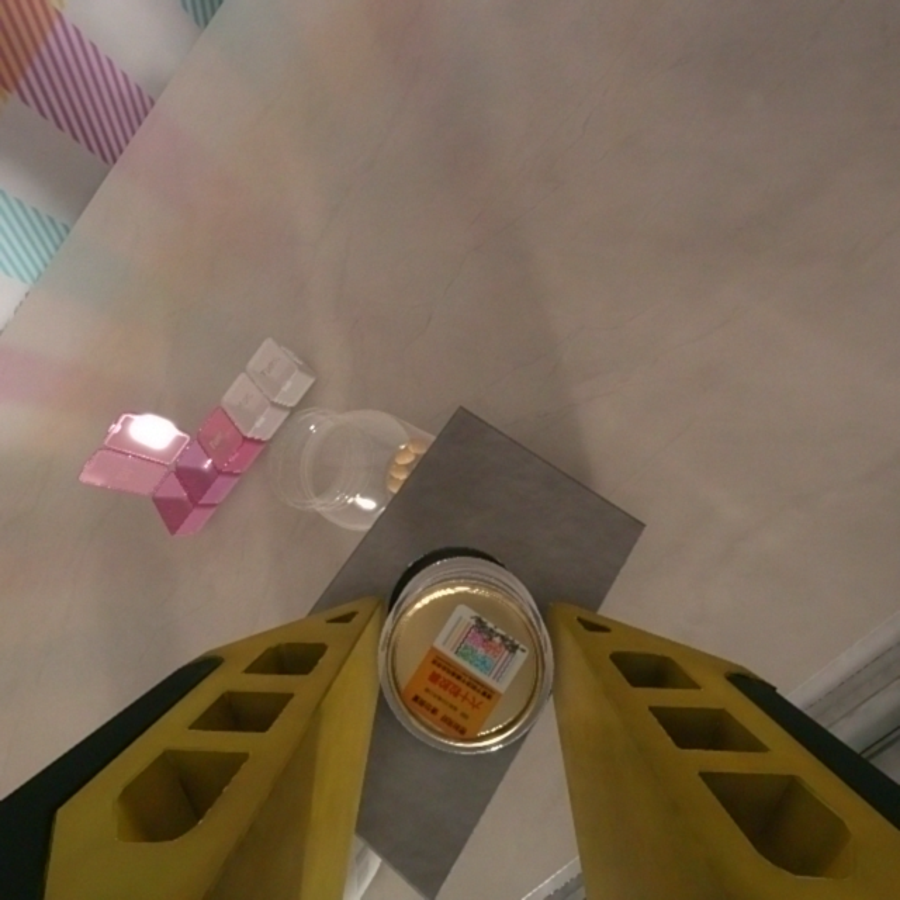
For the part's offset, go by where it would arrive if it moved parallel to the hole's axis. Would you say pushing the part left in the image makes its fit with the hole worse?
No
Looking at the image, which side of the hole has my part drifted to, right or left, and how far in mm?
Right, 2.4 mm
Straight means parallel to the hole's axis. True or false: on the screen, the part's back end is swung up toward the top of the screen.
False
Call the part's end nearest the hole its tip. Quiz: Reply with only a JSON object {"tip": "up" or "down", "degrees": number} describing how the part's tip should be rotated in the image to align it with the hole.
{"tip": "down", "degrees": 10}
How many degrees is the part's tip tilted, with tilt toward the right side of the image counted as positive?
2°
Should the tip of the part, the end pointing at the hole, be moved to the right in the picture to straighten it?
No
